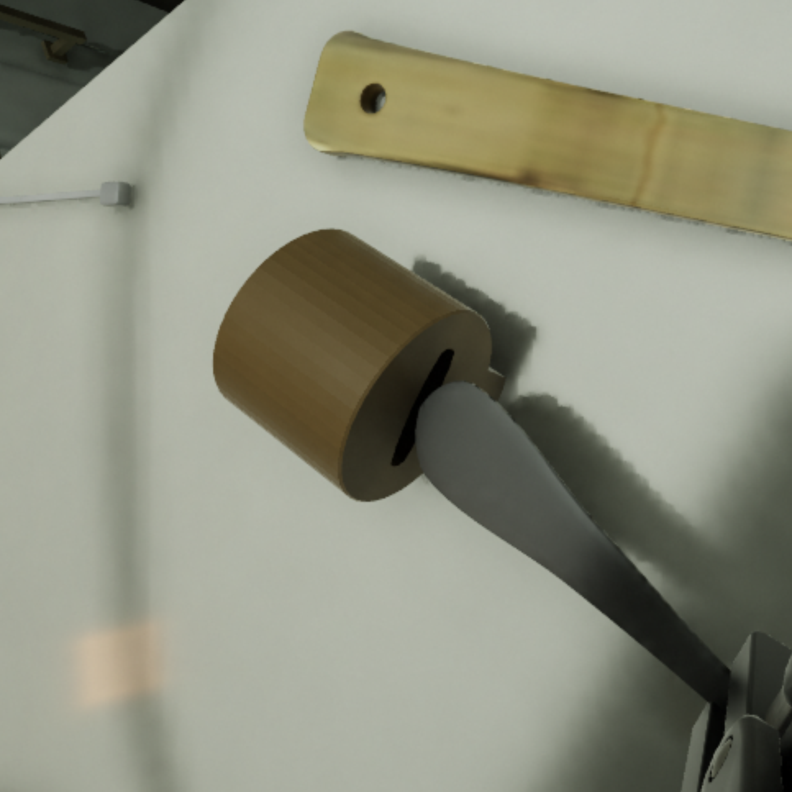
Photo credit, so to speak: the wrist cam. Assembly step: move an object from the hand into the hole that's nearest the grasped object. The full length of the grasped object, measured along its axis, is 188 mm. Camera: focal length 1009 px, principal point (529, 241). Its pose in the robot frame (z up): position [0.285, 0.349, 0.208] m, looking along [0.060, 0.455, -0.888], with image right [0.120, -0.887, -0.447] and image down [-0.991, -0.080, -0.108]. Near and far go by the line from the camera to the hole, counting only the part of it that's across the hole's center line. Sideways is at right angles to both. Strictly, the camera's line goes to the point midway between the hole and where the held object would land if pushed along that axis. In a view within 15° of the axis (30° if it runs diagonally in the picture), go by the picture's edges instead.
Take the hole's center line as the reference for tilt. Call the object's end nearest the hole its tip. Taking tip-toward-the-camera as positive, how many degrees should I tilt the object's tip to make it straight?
11 degrees
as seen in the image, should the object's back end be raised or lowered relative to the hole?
it should be raised.
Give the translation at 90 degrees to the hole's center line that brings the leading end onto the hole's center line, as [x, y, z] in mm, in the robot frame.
[-0.4, 0.2, -0.1]
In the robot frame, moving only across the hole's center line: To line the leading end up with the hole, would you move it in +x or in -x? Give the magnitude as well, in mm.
-x, 0.4 mm
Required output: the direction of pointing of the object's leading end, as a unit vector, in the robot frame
[0.39, 0.90, -0.21]
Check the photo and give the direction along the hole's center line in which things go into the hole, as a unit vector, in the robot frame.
[0.37, 0.93, 0.00]
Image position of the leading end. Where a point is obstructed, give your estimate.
(423, 407)
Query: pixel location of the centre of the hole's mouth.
(421, 408)
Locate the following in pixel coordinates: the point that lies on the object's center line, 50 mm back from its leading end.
(594, 563)
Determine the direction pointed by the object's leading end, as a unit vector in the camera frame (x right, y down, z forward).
[-0.65, -0.44, 0.62]
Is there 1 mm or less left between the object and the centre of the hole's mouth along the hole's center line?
Yes
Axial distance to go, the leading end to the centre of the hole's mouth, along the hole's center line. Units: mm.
0.3 mm
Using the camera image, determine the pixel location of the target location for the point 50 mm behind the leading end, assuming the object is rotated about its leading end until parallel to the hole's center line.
(625, 550)
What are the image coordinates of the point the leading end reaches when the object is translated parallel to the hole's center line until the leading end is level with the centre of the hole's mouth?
(422, 406)
